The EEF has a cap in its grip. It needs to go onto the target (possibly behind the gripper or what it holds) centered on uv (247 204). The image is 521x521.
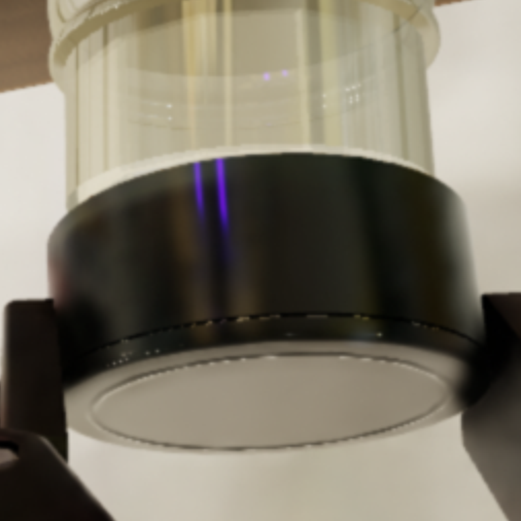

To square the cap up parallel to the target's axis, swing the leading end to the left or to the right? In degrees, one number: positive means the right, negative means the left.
2
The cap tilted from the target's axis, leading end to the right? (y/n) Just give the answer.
No
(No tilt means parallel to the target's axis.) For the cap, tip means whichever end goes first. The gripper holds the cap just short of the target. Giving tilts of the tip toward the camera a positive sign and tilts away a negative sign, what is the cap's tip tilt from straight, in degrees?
-7°
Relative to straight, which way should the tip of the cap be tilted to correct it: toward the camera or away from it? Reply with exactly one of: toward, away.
toward
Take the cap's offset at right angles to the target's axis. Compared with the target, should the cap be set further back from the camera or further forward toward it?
Further back
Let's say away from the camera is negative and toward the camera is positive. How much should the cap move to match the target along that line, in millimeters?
-9.7 mm
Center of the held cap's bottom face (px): (253, 243)
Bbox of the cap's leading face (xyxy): [46, 151, 468, 311]
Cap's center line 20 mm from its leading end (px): (265, 390)
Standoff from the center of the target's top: 8.1 mm
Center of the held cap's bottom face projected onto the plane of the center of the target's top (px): (250, 183)
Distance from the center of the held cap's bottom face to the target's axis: 9.7 mm
